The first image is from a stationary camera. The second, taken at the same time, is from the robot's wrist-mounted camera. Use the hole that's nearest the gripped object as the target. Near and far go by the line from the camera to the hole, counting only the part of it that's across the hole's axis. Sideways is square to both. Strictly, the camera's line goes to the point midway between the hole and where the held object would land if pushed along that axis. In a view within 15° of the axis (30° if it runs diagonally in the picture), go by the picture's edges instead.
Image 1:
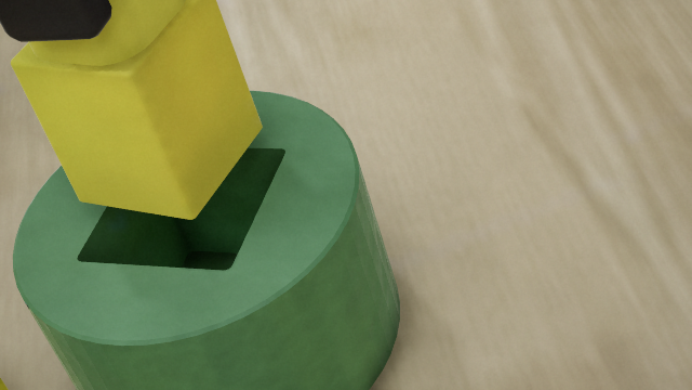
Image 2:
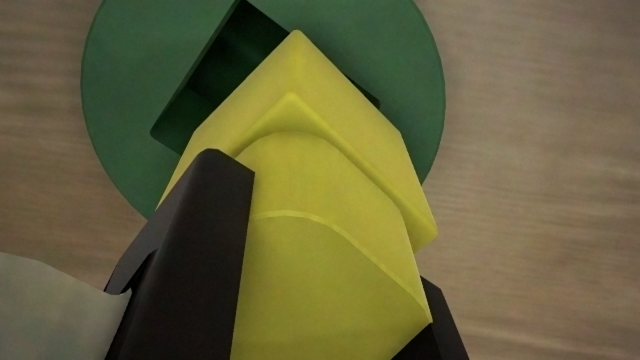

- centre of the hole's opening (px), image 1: (183, 204)
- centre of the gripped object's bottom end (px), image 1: (171, 163)
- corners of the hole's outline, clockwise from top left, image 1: (142, 145), (287, 148), (229, 270), (74, 261)
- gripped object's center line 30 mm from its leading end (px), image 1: (124, 53)
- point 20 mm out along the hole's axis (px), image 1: (152, 134)
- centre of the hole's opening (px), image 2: (263, 119)
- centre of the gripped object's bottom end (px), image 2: (297, 134)
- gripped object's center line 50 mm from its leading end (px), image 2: (289, 289)
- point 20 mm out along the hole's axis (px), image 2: (252, 158)
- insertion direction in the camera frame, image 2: [0.01, -0.46, 0.89]
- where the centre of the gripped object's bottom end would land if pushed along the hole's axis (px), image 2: (298, 124)
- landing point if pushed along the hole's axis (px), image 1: (179, 182)
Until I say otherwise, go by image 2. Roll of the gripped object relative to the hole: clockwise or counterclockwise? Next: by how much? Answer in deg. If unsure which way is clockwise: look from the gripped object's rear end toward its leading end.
clockwise, 9°
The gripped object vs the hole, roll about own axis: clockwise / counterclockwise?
clockwise
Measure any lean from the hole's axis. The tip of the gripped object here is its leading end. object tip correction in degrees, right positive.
2
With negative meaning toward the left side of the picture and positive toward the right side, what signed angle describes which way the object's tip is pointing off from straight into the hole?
-2°
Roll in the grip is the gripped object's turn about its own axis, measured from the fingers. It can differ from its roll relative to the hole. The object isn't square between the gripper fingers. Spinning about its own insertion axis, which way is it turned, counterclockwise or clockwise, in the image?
clockwise
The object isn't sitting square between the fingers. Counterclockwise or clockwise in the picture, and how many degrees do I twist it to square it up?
Counterclockwise, 9°
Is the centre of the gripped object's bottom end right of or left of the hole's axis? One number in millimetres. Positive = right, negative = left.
7.7
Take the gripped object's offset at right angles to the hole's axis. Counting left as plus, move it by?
7.7 mm
